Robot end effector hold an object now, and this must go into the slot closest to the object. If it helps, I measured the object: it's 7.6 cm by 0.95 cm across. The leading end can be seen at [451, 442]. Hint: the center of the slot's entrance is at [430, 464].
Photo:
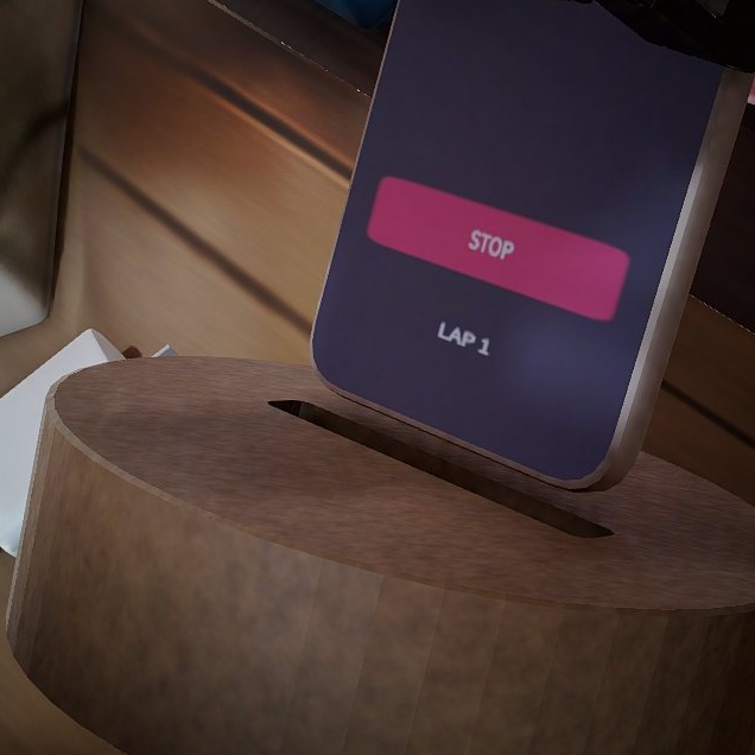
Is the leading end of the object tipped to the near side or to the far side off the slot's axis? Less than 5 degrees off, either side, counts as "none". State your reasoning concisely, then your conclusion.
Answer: If it were straight, the object would be seen about 77° from end-on
It's seen about 79° from end-on
Its rear end leans 79 - 77 = 2° to the far side, so its leading end points to the near side
Answer: none

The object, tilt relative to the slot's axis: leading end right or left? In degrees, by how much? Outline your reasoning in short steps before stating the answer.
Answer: Leading end at [451, 442]
50 mm back along its center line: [523, 185]
If it were straight, that would be at [512, 183]
The difference has a component of 11.2 px right
At about 5.44 px/mm, that's 11.2 / 5.44 = 2.1 mm
Its rear end leans asin(2.1 / 50) = 2° that way, so its leading end points left
Answer: left, 2 degrees

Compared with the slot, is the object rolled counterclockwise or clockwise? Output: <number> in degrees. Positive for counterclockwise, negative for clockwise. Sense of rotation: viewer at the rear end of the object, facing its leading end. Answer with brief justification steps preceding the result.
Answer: Across its leading end, its midline runs from [329, 390] to [586, 499]
Matched to the slot, that would run from [330, 390] to [585, 499]
So it's rolled about 0°
Answer: 0

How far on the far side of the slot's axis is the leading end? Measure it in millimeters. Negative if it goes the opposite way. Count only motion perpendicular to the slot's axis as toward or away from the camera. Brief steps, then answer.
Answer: Leading end at [451, 442], slot at [430, 464]
Gap along the axis ≈ 3.1 mm
Pushed straight in, it lands at [447, 457]
Its miss has a component of 10.0 px to the far side
Scale that way ≈ 1.25 px/mm
Offset = 10.0 / 1.25 = 8.0 mm
Answer: 8.0
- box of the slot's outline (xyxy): [260, 399, 620, 539]
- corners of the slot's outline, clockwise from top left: [260, 401], [302, 399], [620, 534], [582, 539]
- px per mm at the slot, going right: 5.4
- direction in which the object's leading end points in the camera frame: [-0.26, 0.94, 0.20]
